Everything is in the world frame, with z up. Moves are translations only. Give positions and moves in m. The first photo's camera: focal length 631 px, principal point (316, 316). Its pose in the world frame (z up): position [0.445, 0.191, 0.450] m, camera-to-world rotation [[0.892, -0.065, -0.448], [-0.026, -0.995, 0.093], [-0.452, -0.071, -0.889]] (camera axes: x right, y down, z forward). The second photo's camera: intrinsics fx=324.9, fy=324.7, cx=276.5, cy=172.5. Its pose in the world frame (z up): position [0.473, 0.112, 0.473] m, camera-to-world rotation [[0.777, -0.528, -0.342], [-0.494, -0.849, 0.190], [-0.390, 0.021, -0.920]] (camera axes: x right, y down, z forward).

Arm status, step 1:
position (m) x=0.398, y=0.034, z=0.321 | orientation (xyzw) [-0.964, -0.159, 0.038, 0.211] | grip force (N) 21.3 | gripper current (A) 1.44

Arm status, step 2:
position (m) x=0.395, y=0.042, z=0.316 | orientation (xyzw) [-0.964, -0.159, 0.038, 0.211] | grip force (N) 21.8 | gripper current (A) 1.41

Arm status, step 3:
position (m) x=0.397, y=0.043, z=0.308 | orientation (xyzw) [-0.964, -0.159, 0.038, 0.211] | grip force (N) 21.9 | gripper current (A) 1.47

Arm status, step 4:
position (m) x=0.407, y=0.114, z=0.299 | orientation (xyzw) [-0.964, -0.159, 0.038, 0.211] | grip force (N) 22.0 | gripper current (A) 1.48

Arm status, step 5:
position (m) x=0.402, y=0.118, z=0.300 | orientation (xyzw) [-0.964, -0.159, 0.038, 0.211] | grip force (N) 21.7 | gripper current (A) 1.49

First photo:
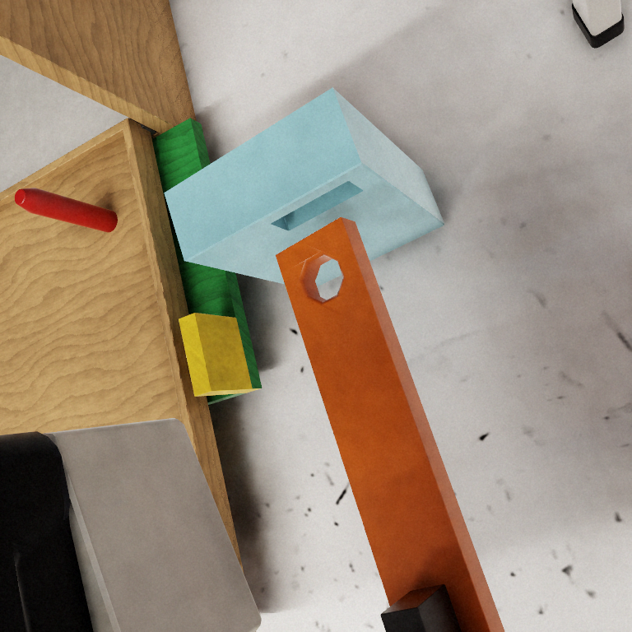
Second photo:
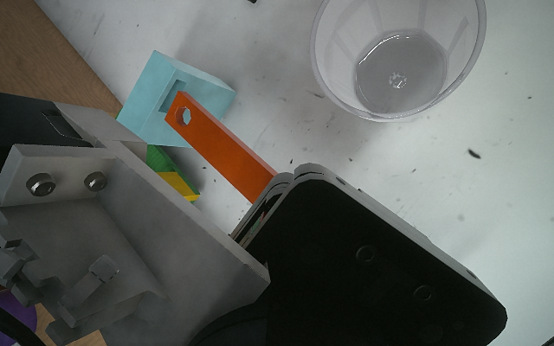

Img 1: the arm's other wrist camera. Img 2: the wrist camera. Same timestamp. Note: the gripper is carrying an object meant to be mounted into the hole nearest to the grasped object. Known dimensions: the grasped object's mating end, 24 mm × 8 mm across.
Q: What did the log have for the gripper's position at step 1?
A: x=0.398, y=0.034, z=0.321
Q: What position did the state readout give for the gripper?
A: x=0.402, y=0.118, z=0.300
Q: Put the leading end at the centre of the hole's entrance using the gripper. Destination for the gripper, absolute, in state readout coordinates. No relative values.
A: x=0.400, y=0.129, z=0.294
